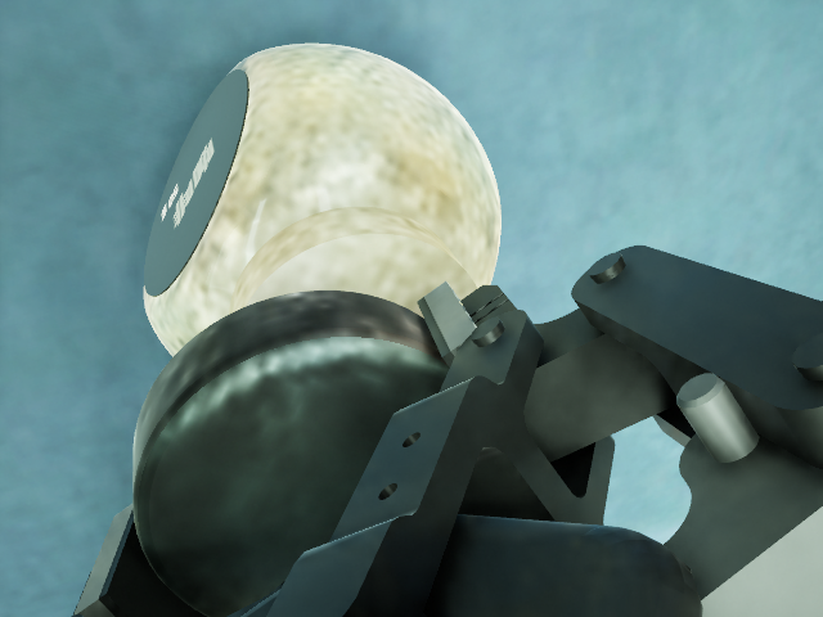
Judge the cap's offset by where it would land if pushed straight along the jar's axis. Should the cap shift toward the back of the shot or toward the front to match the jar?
Toward the front
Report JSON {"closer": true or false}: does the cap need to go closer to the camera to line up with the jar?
{"closer": true}
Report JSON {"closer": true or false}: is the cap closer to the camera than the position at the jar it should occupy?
{"closer": false}
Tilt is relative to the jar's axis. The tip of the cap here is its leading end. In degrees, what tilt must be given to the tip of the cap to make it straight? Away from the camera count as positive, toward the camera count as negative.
-3.6°
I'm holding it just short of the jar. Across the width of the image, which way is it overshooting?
To the left.
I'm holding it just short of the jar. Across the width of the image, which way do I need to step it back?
To the right.
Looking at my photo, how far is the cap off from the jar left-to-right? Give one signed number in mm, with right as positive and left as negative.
-15.0 mm
